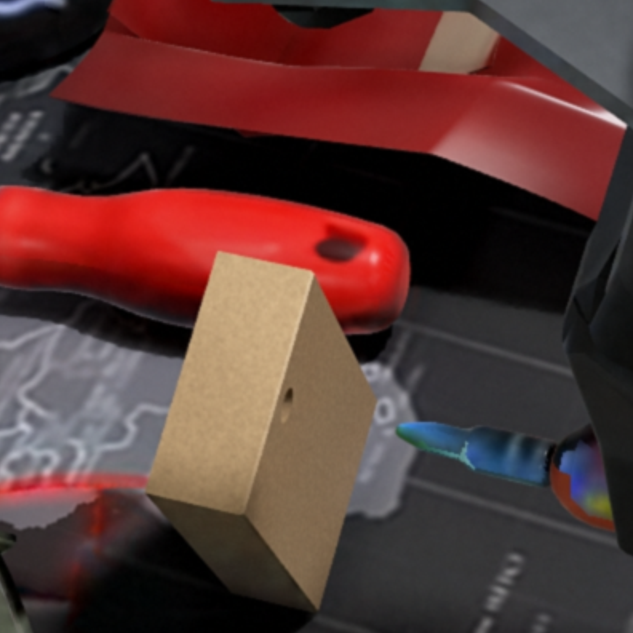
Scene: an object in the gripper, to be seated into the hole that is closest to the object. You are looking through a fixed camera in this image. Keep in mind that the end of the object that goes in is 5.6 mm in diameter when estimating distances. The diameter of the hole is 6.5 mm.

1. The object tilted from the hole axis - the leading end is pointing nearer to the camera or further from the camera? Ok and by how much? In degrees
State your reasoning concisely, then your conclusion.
Leading end at (396, 430)
30 mm back along its center line: (560, 458)
If it were straight, that would be at (562, 467)
The difference has a component of 3.1 px nearer to the camera
At about 0.84 px/mm, that's 3.1 / 0.84 = 3.7 mm
Its tail end leans asin(3.7 / 30) = 7° that way, so its leading end points further from the camera
=> further, 7°
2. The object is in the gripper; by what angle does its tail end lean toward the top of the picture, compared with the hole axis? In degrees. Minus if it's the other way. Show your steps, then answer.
Leading end at (396, 430)
30 mm back along its center line: (560, 458)
If it were straight, that would be at (562, 467)
The difference has a component of 8.3 px toward the top of the picture
At about 5.83 px/mm, that's 8.3 / 5.83 = 1.4 mm
Its tail end leans asin(1.4 / 30) = 3° that way, so its leading end points toward the bottom of the picture
=> +3
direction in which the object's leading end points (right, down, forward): [-0.93, -0.15, 0.33]
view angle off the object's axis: 71°
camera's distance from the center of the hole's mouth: 47.3 cm
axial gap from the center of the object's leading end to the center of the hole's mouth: 20.3 mm
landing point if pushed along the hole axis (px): (286, 405)
